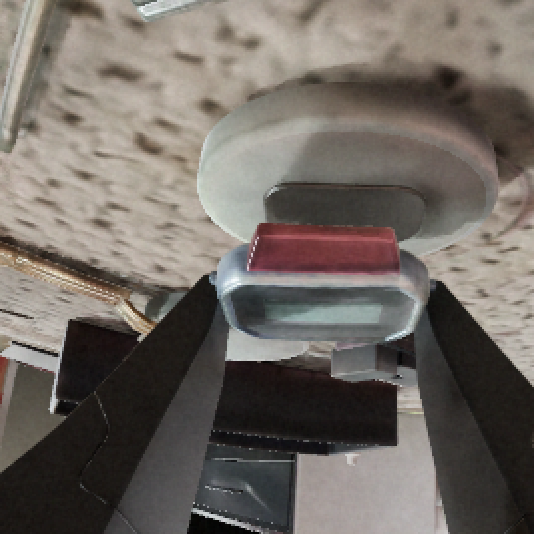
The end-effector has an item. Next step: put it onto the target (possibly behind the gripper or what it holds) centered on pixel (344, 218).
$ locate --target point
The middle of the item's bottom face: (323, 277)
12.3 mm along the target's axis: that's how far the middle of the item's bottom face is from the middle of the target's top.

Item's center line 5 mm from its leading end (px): (322, 303)
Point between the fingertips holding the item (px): (334, 289)
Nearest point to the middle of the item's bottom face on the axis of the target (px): (343, 279)
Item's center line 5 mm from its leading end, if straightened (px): (322, 304)
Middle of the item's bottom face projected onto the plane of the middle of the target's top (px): (325, 216)
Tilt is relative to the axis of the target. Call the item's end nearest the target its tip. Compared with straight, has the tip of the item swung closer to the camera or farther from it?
farther
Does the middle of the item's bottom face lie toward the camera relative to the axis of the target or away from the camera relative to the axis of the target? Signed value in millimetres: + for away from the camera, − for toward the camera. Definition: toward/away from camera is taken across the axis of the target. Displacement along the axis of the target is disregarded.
-1
